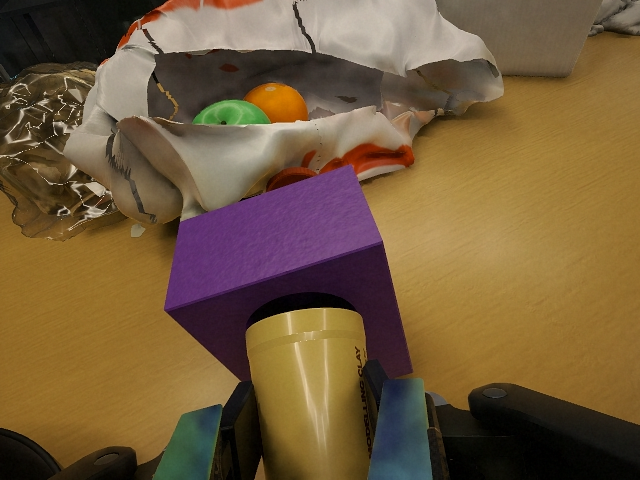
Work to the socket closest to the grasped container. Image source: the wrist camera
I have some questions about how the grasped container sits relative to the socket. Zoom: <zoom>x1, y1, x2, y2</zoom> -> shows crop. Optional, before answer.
<zoom>110, 90, 500, 480</zoom>
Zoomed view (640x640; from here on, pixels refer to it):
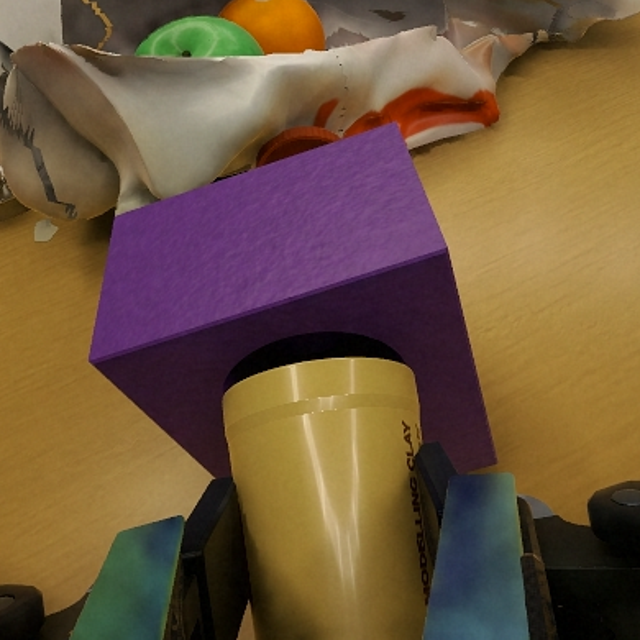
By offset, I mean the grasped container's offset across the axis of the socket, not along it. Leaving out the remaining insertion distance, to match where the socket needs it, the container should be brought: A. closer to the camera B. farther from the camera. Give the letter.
B
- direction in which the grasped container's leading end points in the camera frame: [-0.15, -0.86, 0.48]
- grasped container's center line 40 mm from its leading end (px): (345, 581)
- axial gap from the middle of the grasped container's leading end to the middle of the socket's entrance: 6.9 mm
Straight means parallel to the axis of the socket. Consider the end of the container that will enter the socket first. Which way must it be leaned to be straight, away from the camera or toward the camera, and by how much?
Away from the camera, 17°
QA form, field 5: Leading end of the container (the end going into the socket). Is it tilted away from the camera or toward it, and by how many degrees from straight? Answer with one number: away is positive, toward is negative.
-17°
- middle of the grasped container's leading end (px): (320, 390)
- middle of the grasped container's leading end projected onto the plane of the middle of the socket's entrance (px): (316, 366)
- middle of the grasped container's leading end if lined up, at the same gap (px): (321, 415)
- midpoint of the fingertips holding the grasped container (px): (335, 503)
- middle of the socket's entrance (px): (317, 392)
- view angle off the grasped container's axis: 74°
